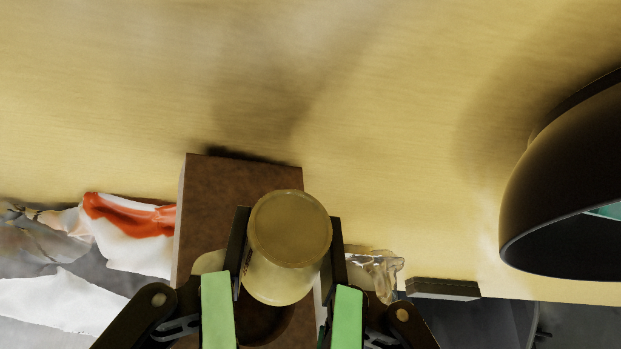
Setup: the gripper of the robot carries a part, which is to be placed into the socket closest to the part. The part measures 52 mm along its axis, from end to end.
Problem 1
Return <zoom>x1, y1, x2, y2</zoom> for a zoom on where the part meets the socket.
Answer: <zoom>140, 119, 370, 349</zoom>
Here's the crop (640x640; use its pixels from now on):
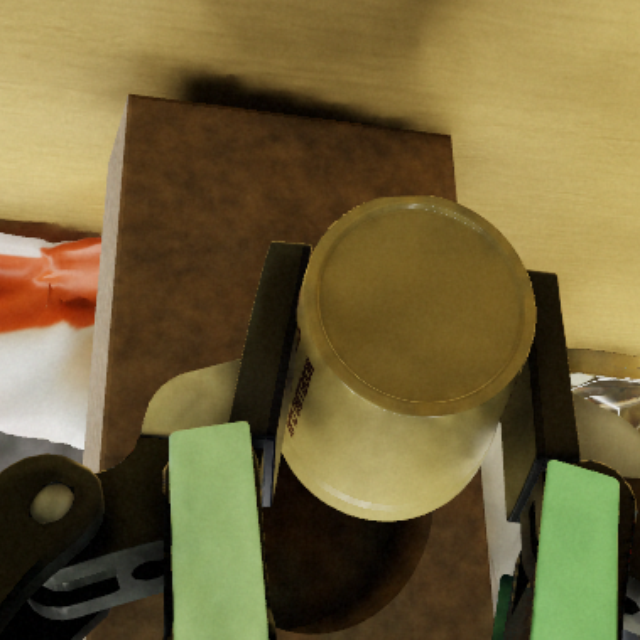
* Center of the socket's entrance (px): (322, 490)
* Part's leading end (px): (385, 399)
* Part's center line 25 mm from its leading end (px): (400, 353)
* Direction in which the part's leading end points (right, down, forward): [-0.20, 0.56, 0.81]
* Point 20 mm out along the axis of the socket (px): (354, 481)
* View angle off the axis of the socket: 18 degrees
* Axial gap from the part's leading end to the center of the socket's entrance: 17 mm
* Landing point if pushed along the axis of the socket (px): (356, 412)
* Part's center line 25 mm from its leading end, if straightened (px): (435, 376)

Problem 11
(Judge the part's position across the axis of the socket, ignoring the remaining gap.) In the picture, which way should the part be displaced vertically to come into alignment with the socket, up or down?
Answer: Down

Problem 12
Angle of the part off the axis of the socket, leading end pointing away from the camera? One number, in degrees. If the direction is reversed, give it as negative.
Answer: 11

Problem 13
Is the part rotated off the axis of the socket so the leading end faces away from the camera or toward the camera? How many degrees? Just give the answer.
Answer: 11 degrees away

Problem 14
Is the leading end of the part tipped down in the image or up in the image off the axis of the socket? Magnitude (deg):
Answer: 13 degrees down

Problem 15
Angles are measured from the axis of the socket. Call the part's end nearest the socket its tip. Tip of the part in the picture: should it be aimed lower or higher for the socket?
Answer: higher

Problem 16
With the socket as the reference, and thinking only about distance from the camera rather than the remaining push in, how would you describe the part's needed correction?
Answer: Closer to the camera

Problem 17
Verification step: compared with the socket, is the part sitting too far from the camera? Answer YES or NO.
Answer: YES
